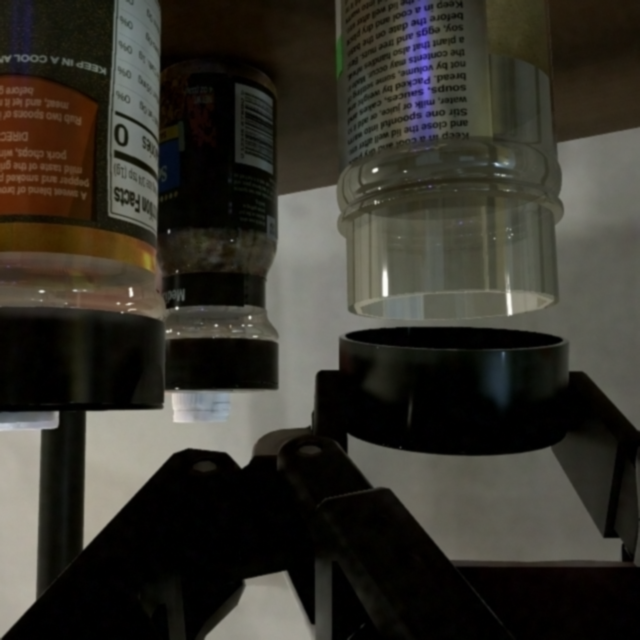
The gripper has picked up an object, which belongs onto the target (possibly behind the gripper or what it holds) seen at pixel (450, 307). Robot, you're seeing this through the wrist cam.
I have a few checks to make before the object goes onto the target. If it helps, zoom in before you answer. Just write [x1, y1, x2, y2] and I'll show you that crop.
[300, 200, 640, 540]
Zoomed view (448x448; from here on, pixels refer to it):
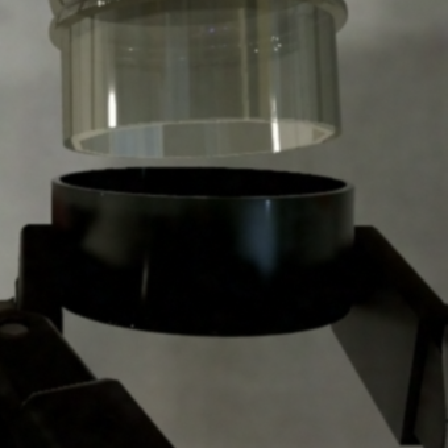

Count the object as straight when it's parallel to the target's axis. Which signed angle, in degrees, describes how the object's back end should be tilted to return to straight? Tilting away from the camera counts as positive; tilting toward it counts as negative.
-12°

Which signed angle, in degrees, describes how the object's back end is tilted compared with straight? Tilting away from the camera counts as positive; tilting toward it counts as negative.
+12°

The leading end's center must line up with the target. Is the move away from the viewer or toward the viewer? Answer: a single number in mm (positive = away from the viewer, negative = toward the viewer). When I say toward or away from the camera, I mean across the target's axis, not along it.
2

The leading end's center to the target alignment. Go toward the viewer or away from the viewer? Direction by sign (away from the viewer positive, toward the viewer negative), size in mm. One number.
2

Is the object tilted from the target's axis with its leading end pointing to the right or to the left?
right

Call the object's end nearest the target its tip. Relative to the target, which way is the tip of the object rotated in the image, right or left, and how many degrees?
Right, 3 degrees
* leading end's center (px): (198, 179)
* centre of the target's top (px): (198, 141)
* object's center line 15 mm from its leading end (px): (197, 260)
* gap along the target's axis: 7 mm
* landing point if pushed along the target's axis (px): (196, 140)
